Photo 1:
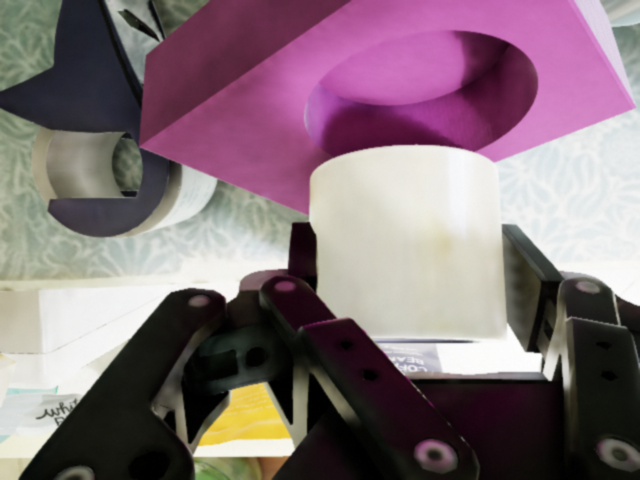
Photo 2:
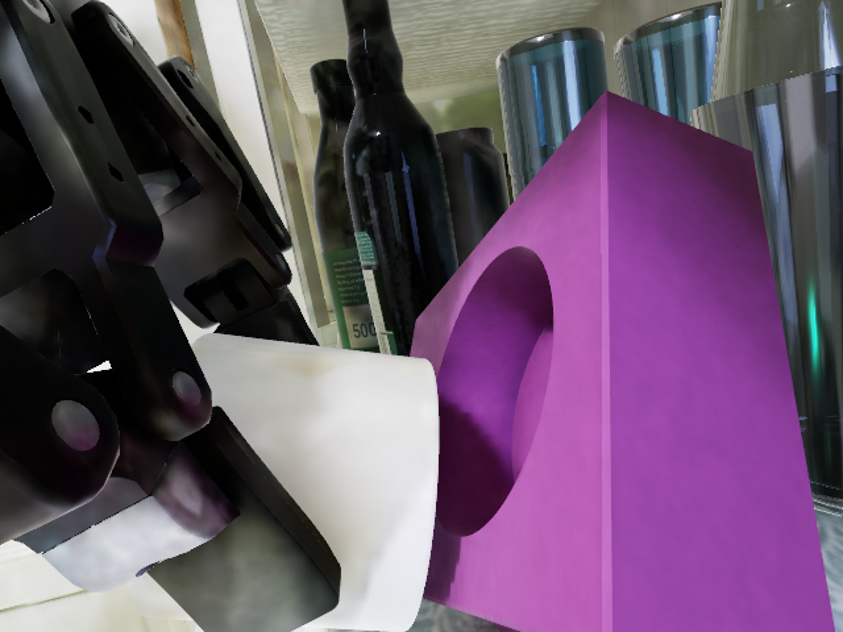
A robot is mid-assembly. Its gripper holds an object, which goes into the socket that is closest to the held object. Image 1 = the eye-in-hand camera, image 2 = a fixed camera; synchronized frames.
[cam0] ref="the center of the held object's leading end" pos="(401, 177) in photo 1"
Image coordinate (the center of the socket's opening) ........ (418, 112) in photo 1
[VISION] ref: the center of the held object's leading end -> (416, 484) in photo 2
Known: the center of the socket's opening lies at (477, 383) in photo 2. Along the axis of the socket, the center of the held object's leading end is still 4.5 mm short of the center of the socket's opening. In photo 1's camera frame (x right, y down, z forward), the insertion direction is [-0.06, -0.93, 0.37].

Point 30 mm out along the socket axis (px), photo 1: (432, 215)
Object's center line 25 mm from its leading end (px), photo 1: (403, 256)
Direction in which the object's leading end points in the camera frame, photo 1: [0.01, -0.98, 0.21]
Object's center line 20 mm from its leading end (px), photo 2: (327, 476)
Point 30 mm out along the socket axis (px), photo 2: (340, 348)
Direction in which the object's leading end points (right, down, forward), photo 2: [0.98, 0.13, 0.12]
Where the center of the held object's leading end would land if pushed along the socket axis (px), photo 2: (434, 488)
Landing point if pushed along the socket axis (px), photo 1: (400, 164)

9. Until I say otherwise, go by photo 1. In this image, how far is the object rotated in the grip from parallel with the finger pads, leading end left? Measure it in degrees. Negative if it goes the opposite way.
-1

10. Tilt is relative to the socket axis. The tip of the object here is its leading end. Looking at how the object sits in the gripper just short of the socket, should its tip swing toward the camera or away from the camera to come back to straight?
Its tip should swing 9° away from the camera.

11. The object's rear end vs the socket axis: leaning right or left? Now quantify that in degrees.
6° left

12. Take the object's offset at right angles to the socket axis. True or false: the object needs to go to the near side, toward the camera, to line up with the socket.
True

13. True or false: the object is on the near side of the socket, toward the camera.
False

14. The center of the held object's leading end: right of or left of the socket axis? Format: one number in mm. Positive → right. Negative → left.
-6.9

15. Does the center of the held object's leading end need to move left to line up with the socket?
No

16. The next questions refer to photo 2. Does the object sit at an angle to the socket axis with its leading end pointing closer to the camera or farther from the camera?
Closer

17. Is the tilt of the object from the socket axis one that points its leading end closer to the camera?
Yes
